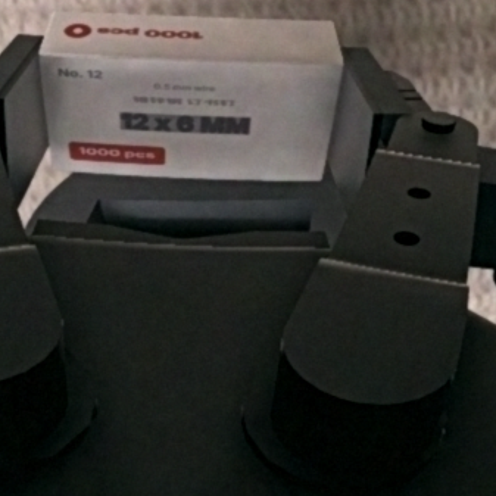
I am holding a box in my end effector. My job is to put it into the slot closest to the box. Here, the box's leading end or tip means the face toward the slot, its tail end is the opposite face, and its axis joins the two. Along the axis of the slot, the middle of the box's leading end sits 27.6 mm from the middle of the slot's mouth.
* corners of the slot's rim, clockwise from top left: (97, 199), (313, 198), (308, 243), (77, 239)
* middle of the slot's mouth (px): (194, 221)
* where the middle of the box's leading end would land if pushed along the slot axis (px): (209, 247)
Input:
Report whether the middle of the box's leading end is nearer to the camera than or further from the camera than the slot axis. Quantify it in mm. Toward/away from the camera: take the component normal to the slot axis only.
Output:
nearer, 10.5 mm
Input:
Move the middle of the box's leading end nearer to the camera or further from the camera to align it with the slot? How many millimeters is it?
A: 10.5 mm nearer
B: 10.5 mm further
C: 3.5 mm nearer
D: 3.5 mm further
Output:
B
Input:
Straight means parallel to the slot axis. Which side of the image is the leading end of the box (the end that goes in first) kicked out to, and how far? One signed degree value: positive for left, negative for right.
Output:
10°
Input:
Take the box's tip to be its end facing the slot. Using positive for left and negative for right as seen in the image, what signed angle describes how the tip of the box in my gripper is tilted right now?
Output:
10°
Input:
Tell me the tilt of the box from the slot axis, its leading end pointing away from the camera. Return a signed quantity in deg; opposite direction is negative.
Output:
+10
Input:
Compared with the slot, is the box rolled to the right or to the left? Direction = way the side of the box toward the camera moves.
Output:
right
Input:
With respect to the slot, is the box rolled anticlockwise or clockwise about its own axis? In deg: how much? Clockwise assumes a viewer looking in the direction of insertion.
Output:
anticlockwise, 10°
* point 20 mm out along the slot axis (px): (179, 157)
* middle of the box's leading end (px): (187, 154)
